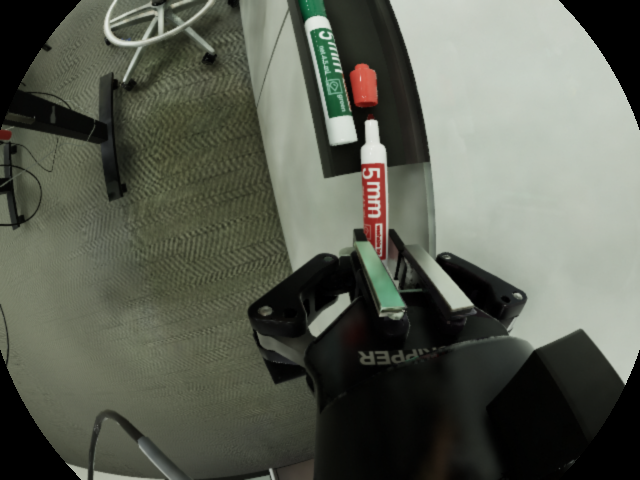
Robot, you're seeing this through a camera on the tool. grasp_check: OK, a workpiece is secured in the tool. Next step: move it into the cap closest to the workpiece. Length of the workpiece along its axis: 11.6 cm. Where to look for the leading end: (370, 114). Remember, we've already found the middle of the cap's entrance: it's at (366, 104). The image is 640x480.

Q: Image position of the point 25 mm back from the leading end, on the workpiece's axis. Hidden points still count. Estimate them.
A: (373, 149)
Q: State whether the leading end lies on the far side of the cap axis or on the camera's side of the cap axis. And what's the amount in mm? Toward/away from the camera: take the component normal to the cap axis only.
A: Can't tell exactly from this view: somewhere between 6.0 mm to the camera's side and 6.0 mm to the far side. I'd look again from closer, or from another side.
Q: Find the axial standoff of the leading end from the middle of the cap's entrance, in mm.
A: 6.8
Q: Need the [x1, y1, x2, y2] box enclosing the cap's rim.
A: [356, 101, 376, 107]
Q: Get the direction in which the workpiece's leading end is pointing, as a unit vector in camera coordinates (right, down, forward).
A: [-0.06, -0.97, -0.25]
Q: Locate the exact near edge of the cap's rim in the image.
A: (365, 101)
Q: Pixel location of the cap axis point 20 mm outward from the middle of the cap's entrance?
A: (368, 132)
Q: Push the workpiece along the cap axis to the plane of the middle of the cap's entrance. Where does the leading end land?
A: (369, 104)
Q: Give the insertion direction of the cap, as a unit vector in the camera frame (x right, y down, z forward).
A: [-0.08, -0.95, -0.29]
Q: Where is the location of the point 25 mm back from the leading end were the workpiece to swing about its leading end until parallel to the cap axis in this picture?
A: (373, 149)
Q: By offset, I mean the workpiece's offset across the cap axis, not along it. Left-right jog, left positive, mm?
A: 2.2 mm
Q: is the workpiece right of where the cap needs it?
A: yes
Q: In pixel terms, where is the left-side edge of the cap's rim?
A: (356, 105)
